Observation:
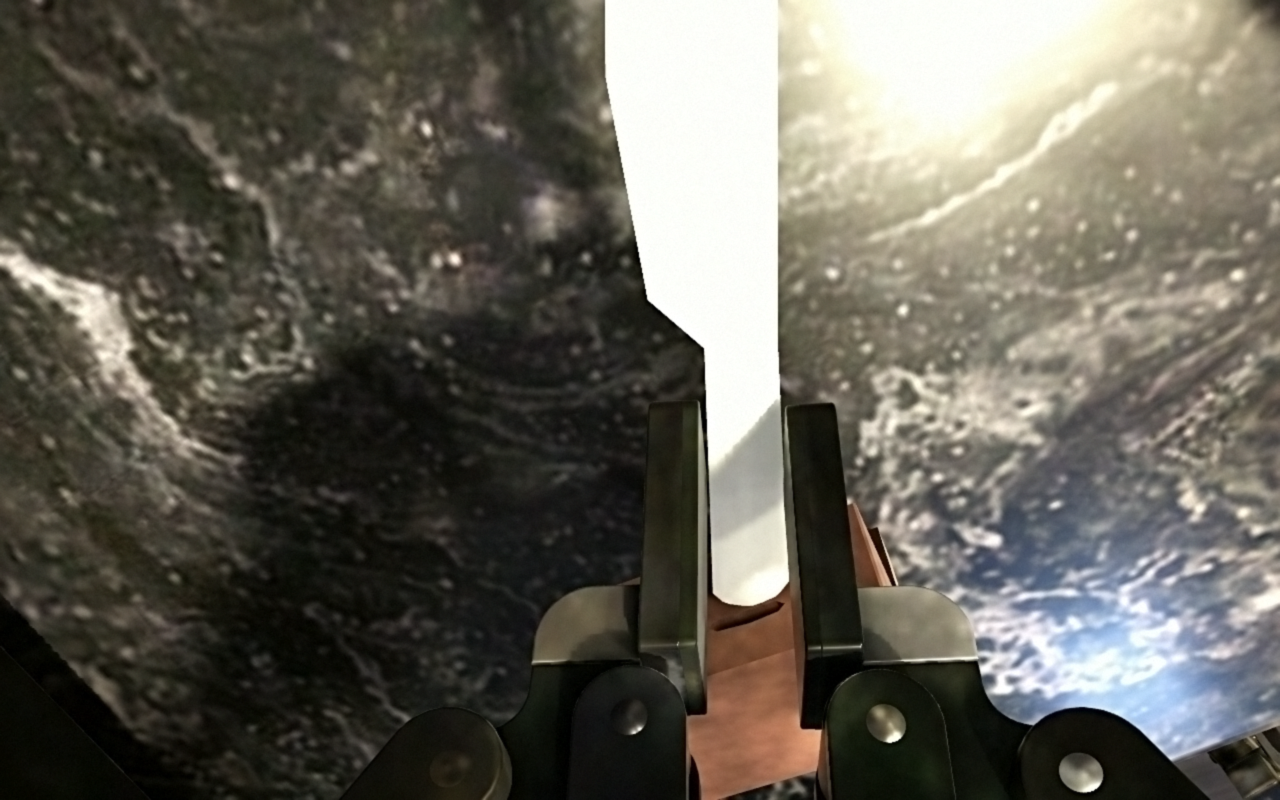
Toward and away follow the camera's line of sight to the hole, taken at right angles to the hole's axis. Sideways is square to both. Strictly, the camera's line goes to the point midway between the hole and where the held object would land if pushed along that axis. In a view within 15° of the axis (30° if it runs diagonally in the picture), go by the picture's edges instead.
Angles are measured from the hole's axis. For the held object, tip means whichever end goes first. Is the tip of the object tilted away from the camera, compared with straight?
Yes
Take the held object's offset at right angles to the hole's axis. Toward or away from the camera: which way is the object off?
Away from the camera
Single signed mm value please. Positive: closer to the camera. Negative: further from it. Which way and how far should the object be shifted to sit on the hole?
1.4
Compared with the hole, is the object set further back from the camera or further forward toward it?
Further back
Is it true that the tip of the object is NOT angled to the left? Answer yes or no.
no
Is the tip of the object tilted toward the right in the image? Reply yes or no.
no
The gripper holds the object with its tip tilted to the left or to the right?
The tip is tilted to the left.
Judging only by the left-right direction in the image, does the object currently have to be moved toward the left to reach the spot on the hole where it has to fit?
Yes
